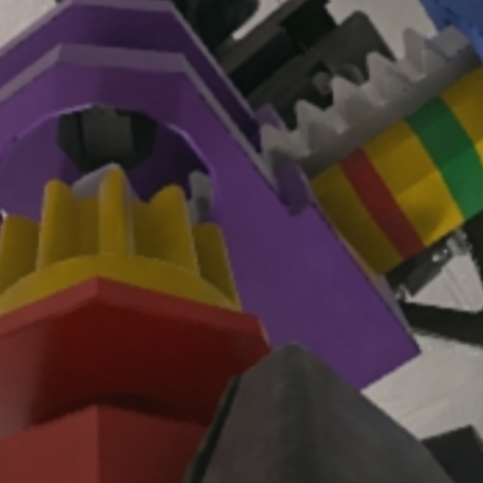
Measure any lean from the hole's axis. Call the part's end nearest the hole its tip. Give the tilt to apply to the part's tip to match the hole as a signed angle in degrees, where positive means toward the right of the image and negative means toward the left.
+1.9°
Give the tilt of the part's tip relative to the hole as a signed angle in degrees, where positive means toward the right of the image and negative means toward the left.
-1.9°
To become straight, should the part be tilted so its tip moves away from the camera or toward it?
It should be tilted so its tip moves away from the camera.
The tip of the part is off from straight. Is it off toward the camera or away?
toward
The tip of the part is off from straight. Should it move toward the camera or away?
away
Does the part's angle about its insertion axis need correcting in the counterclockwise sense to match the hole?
No.
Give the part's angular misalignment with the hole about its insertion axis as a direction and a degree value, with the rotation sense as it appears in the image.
anticlockwise 20.6 deg
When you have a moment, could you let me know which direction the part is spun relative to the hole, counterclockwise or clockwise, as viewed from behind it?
Counterclockwise
